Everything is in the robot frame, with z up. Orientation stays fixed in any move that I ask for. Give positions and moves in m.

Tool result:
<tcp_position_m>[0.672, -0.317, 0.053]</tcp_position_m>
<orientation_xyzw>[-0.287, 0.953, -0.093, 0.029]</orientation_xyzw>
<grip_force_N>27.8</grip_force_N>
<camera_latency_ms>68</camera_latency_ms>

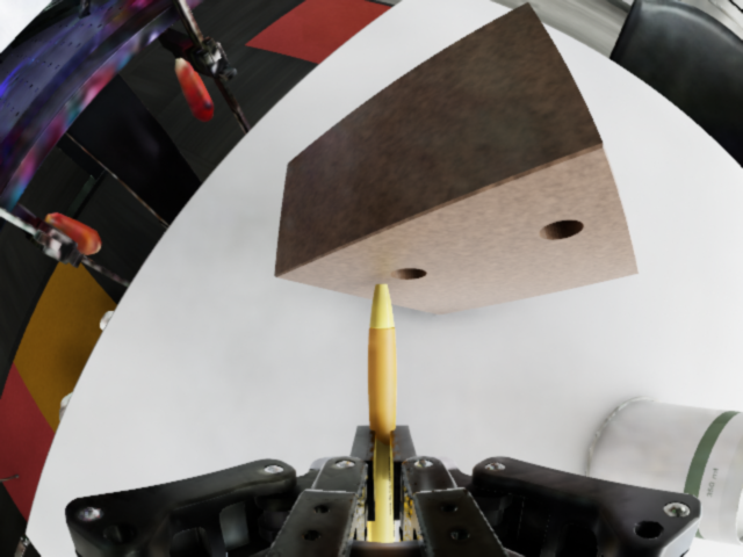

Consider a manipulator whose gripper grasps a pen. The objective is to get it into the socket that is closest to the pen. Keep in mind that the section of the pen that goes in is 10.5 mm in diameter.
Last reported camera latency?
68 ms
